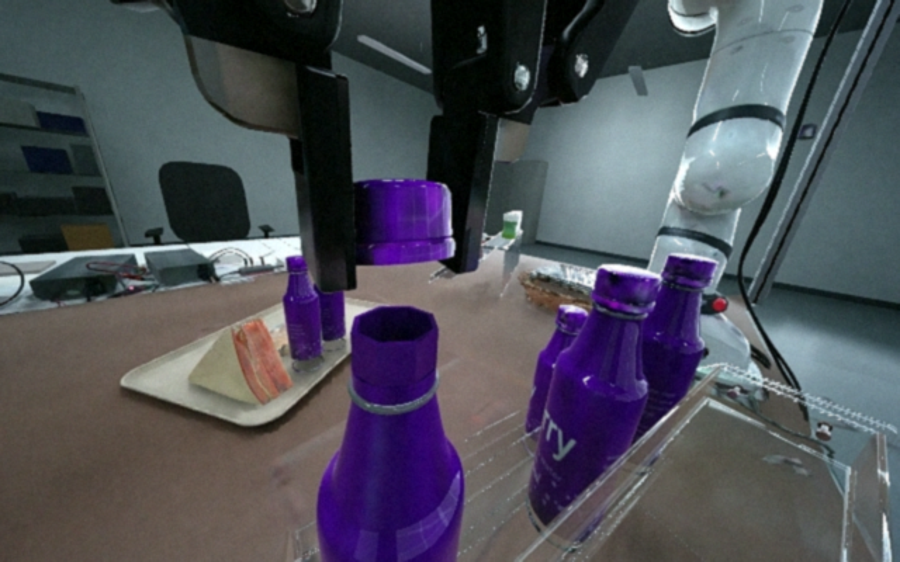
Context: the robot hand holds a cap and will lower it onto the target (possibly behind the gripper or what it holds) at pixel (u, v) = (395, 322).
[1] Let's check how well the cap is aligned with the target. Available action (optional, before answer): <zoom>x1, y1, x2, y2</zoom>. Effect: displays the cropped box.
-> <zoom>250, 160, 540, 450</zoom>
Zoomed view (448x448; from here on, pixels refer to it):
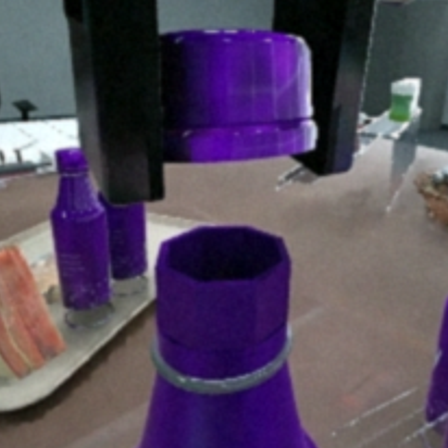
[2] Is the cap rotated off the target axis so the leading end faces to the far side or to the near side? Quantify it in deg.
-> near side, 7°
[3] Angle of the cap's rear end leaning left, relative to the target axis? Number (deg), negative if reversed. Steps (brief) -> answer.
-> Leading end at (229, 149)
10 mm back along its center line: (224, 89)
If it were straight, that would be at (230, 89)
The difference has a component of 5.6 px left
At about 6.26 px/mm, that's 5.6 / 6.26 = 0.9 mm
Its rear end leans asin(0.9 / 10) = 5° that way, so its leading end points right
Answer: 5
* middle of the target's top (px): (225, 251)
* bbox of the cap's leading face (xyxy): [137, 140, 316, 163]
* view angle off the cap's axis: 84°
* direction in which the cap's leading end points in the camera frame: [0.04, 0.98, 0.21]
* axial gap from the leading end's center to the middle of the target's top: 18.1 mm
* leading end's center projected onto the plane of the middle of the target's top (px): (228, 246)
